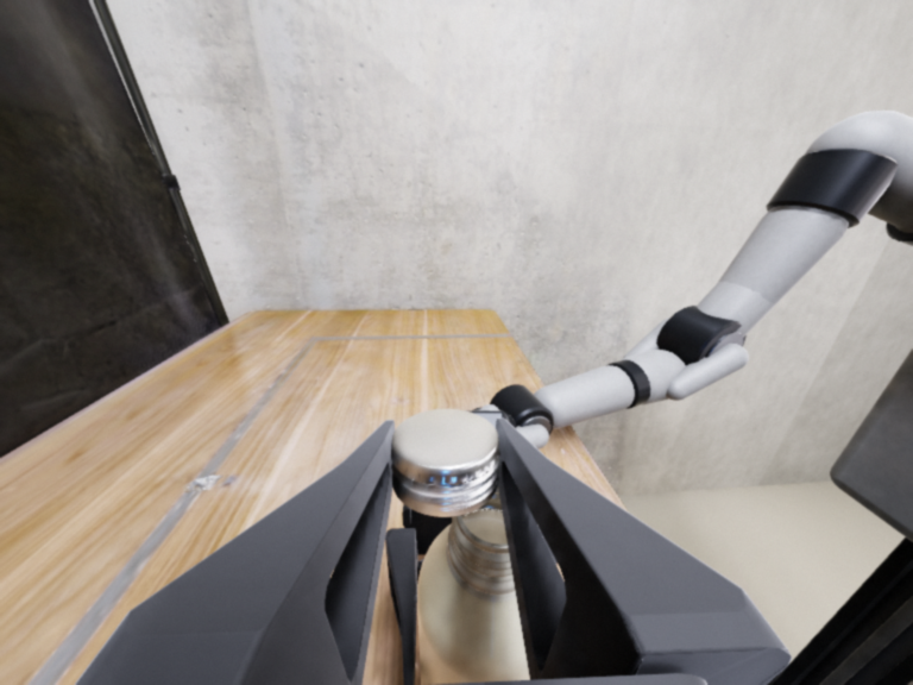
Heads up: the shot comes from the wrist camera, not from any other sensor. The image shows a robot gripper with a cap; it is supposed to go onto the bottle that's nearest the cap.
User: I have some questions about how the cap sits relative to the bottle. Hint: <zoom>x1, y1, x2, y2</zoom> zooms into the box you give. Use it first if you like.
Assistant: <zoom>250, 325, 610, 685</zoom>
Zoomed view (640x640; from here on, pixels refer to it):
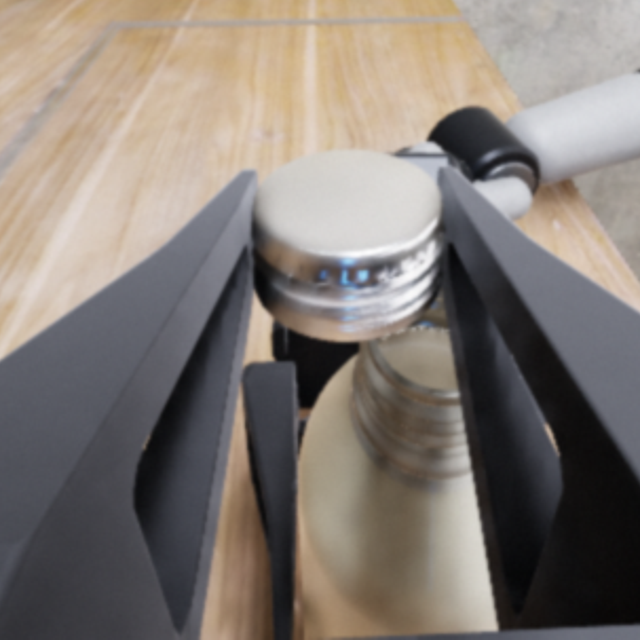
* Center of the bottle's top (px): (437, 325)
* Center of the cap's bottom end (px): (348, 265)
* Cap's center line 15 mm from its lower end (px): (348, 201)
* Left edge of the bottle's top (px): (364, 317)
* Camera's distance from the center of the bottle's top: 14.3 cm
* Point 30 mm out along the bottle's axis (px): (447, 223)
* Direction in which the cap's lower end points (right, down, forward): [-0.01, 0.96, 0.27]
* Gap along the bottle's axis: 22 mm
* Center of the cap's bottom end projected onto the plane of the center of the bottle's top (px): (347, 340)

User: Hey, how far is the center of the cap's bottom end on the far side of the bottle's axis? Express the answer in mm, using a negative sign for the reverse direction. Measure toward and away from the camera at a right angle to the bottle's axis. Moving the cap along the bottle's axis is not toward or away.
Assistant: -6

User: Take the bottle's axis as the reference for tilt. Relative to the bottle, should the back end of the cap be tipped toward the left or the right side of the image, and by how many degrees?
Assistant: Toward the right side, 2 degrees

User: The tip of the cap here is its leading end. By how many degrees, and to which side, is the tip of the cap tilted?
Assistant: 2° to the right

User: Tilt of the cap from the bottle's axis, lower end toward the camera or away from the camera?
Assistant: Toward

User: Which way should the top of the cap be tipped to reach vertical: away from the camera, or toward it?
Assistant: toward
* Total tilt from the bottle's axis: 8°
